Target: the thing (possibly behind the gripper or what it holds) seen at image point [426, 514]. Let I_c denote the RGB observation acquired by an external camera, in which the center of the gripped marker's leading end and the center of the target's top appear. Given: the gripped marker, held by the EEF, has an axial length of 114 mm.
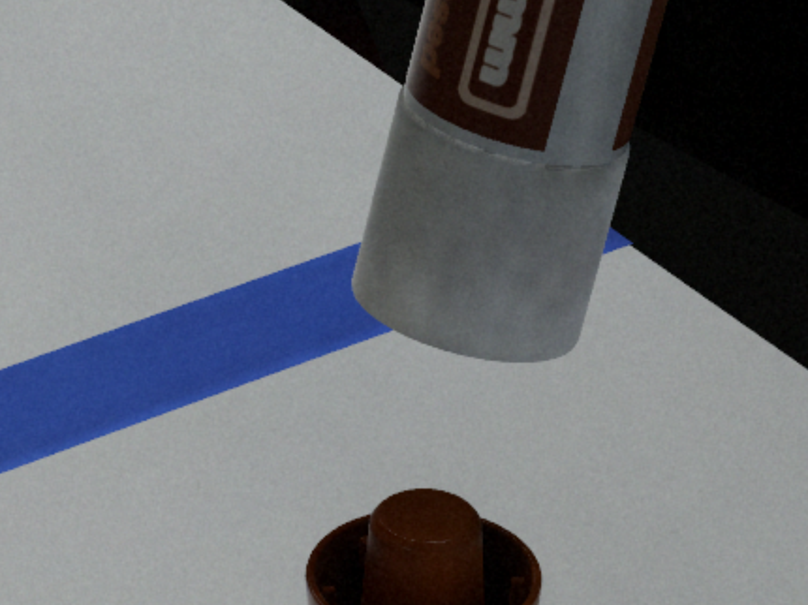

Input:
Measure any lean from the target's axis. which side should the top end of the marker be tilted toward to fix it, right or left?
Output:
left
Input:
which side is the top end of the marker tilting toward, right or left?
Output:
right
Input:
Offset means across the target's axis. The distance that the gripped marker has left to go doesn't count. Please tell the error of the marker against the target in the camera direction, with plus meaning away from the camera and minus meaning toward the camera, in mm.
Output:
-2 mm
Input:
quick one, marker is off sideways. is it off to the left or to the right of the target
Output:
to the right
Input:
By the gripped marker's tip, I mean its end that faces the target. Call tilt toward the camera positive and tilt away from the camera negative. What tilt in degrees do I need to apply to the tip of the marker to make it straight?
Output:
-10°
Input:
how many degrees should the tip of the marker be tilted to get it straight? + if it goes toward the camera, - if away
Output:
-10°
